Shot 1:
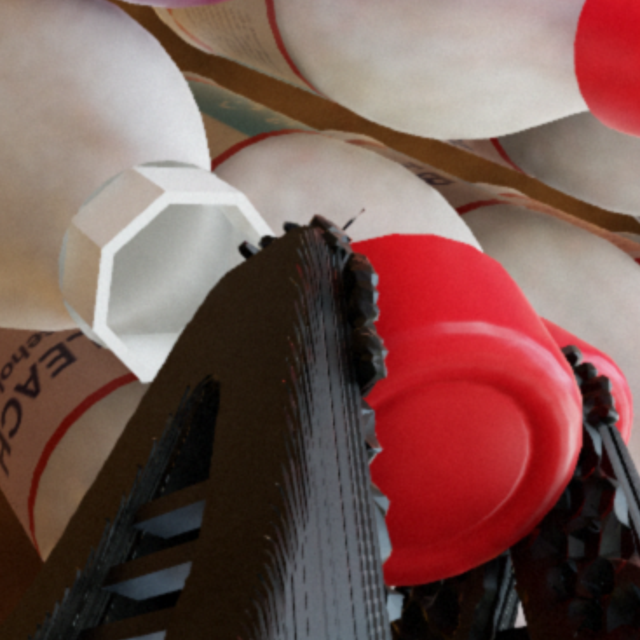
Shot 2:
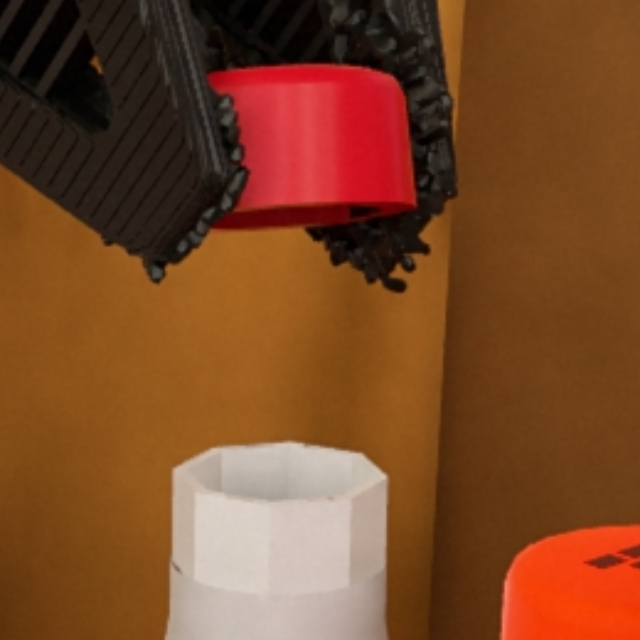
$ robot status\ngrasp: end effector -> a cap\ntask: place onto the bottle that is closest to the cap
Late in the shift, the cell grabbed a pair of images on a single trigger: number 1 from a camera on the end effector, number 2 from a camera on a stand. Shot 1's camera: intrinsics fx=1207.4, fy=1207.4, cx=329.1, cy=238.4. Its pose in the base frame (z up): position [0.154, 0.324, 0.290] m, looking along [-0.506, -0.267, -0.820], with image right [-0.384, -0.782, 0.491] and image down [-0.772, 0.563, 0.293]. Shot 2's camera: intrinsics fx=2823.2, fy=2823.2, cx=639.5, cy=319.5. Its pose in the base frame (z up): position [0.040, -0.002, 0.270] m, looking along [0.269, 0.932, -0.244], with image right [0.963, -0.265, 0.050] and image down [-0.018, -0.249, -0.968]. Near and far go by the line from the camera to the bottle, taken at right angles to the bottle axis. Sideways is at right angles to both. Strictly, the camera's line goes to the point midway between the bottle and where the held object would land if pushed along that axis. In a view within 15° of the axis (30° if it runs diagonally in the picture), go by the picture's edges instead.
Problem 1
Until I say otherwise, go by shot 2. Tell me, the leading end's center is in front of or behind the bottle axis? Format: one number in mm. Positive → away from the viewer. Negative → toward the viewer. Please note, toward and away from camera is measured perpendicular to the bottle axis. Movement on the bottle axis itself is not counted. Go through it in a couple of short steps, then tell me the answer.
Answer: Shot 2: leading end at (281, 217), bottle at (281, 472)
Shot 1: leading end at (385, 369), bottle at (192, 287)
Let g be the gap along the axis, d the offset away from shot 2's camera, and s the offset to the right in shot 2
s ≈ -0.5 mm
In shot 2 it looks 27.8 mm out along the axis: 0.95 g + 0.3 d = 27.8
In shot 1 it looks -5.5 mm across the axis (down is positive): 0.9 d - 0.44 s = -5.5
Solving: g = 31.3 mm, d = -6.4 mm
Answer: -6.4

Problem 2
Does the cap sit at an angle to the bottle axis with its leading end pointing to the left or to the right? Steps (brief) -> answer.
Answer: Leading end at (281, 217)
10 mm back along its center line: (274, 126)
If it were straight, that would be at (283, 126)
The difference has a component of 9.0 px to the left
At about 9.3 px/mm, that's 9.0 / 9.3 = 1.0 mm
Its tail end leans asin(1.0 / 10) = 6° that way, so its leading end points to the right
Answer: right

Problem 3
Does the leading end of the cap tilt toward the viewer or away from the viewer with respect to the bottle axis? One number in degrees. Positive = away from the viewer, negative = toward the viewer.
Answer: -18
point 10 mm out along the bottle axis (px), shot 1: (230, 318)
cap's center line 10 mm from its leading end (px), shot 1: (417, 437)
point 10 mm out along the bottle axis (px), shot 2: (282, 388)
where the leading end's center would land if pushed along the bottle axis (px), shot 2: (276, 489)
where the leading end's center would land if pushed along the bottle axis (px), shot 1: (241, 266)
